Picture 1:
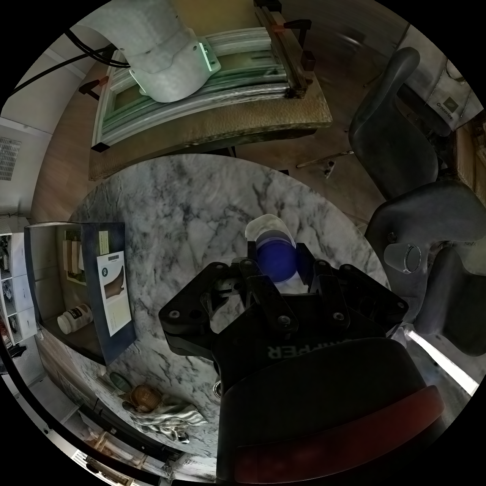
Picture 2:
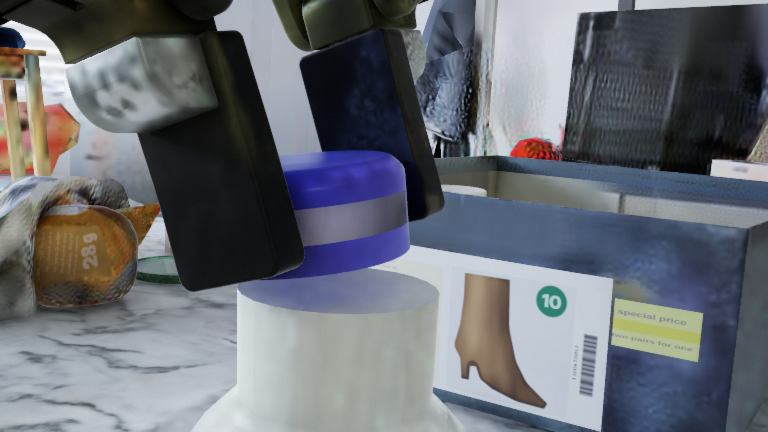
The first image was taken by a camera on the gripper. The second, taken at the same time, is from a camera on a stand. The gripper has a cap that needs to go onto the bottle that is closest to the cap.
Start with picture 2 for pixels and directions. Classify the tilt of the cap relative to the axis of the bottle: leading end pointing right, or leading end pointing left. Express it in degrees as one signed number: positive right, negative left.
8

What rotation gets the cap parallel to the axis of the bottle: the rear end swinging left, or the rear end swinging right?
right

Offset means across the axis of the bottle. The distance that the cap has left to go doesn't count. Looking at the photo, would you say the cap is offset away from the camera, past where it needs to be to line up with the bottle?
Yes

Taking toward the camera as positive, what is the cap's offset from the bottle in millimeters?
-4 mm
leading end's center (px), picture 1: (274, 257)
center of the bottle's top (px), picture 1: (273, 248)
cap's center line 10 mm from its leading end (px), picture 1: (275, 261)
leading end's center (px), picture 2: (304, 256)
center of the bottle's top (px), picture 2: (339, 287)
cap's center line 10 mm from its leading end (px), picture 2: (298, 202)
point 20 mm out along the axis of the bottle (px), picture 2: (344, 175)
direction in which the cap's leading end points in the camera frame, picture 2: [0.09, 0.98, 0.16]
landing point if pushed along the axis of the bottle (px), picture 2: (303, 280)
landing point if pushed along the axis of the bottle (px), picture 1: (273, 257)

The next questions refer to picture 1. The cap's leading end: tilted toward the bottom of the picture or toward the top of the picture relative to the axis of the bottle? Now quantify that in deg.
up, 7 degrees

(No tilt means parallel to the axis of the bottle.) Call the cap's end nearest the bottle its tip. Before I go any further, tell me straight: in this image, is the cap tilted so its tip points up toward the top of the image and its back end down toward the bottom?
Yes
